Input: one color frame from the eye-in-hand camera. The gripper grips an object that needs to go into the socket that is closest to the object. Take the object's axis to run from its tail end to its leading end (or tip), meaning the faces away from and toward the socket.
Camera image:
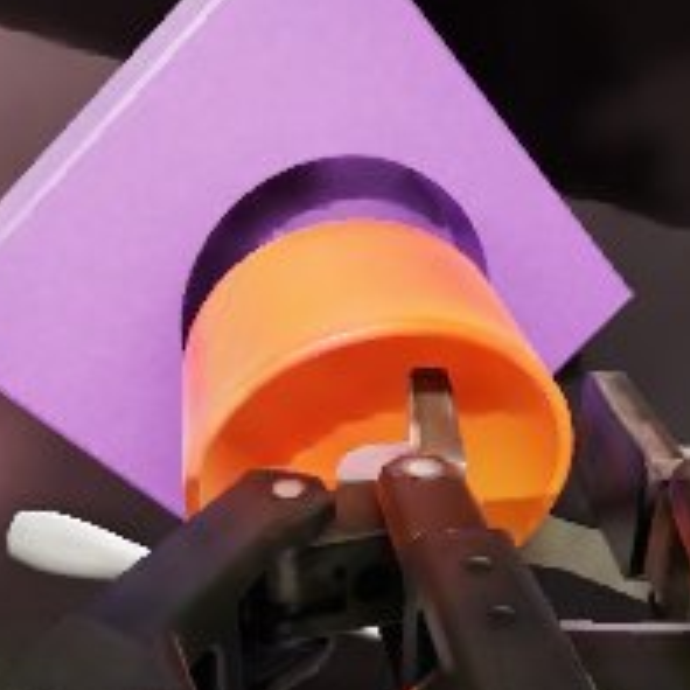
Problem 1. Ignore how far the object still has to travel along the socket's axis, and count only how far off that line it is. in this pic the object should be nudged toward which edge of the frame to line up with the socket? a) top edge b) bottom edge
a

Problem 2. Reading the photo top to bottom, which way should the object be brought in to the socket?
Toward the top

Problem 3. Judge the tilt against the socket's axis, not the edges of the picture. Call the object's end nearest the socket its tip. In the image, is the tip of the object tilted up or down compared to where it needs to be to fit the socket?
up

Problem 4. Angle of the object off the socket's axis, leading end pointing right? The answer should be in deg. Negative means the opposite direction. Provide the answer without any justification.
7
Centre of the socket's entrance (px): (343, 322)
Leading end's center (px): (344, 359)
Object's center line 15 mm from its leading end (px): (359, 411)
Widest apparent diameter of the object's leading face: 315 px
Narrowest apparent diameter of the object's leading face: 251 px
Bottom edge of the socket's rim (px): (343, 465)
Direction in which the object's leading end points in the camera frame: [-0.18, -0.64, 0.75]
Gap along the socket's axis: 7.6 mm
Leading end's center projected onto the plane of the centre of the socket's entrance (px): (331, 344)
